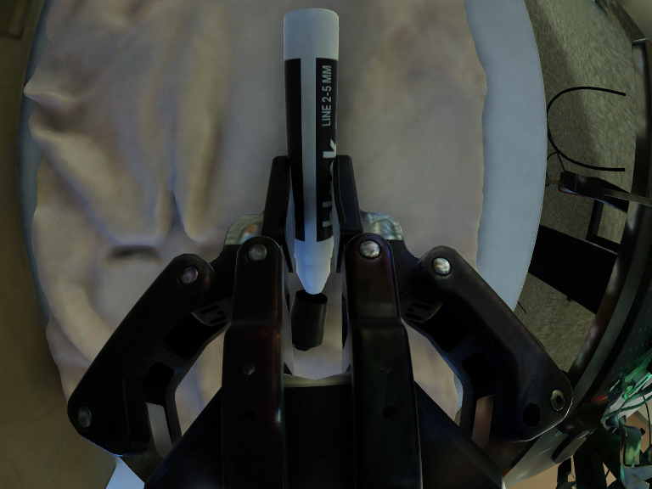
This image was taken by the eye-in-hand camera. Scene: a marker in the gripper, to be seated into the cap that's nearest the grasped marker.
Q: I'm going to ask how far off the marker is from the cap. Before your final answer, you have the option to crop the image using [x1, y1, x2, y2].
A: [230, 180, 400, 350]
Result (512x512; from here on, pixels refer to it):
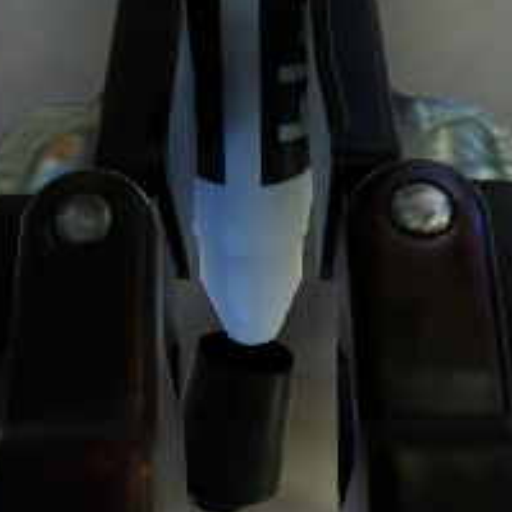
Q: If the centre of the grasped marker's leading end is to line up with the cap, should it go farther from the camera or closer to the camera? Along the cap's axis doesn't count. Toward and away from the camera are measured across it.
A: farther
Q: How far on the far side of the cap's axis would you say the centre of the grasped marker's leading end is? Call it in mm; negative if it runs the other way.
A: -2.7
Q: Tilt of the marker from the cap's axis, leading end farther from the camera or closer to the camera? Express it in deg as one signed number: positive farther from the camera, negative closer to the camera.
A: 15.5
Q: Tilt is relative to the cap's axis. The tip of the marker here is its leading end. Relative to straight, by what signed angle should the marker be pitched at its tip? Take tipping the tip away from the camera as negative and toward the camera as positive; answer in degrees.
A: +15.5°
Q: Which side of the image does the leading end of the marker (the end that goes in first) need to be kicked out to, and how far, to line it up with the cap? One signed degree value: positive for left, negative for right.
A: 9.5°
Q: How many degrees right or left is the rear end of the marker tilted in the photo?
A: 9.5° left.
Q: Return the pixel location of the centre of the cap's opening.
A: (246, 352)
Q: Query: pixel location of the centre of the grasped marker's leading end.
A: (252, 327)
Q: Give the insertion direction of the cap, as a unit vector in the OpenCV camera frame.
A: [-0.19, 0.95, 0.26]
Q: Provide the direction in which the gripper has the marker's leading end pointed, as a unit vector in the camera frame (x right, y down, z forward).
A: [-0.01, 0.87, 0.50]
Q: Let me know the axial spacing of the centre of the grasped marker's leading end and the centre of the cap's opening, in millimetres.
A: 5.5 mm
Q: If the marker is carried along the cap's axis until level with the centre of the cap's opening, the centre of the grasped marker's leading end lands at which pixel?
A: (246, 360)
